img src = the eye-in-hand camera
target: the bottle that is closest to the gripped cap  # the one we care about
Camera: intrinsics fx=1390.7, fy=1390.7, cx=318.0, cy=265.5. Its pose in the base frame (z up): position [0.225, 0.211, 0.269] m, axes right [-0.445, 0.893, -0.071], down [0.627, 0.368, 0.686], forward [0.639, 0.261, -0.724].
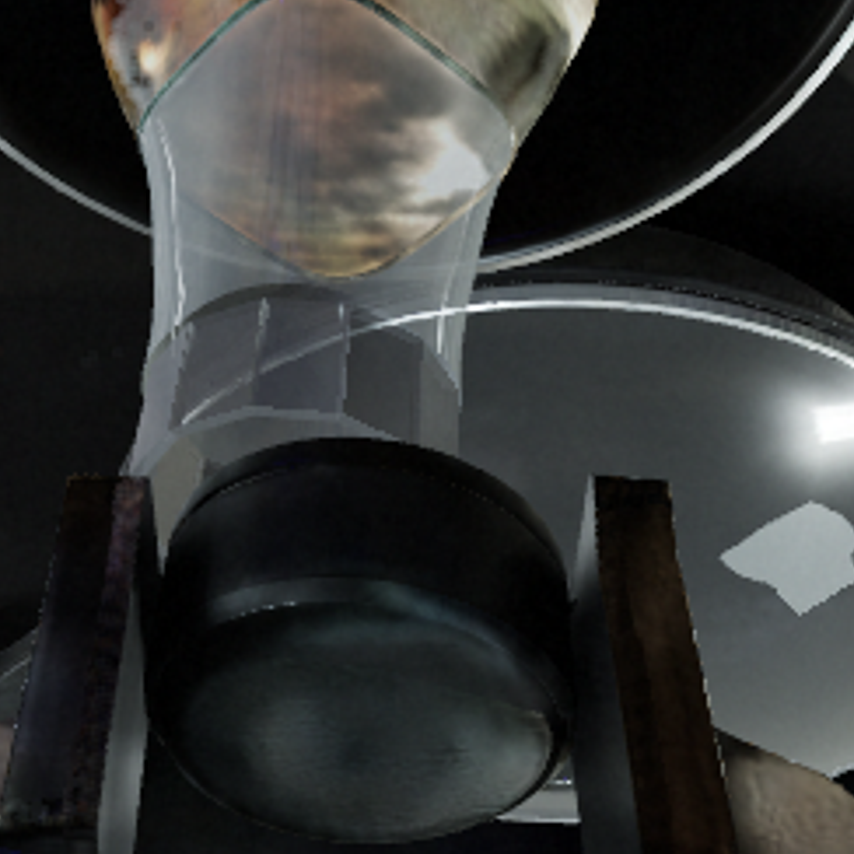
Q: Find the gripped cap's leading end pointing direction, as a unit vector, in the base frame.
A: [0.12, 0.05, -0.99]

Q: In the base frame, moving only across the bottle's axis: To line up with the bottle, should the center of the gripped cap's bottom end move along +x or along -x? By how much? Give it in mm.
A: +x, 3.7 mm

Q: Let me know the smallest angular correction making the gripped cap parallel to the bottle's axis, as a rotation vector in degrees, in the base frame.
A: [-3, 7, 0]

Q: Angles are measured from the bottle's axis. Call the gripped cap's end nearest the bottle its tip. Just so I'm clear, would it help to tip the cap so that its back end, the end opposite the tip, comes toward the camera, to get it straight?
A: No

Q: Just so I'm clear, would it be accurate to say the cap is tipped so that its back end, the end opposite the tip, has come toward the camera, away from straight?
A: Yes

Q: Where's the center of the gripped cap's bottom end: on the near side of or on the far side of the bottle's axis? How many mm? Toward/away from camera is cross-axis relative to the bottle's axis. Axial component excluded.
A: Near side, 0.4 mm

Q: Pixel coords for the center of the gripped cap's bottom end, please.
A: [367, 568]

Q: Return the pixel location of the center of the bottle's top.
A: [291, 515]

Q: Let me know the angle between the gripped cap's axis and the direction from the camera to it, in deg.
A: 48 degrees

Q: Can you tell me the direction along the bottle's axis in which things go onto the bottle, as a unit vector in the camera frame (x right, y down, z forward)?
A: [0.07, -0.69, 0.72]

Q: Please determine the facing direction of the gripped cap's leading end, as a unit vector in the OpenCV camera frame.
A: [0.06, -0.59, 0.81]

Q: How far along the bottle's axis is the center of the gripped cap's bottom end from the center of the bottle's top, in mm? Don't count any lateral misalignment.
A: 6.0 mm

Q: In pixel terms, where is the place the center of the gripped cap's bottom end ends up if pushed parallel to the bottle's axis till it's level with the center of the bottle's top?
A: [369, 519]
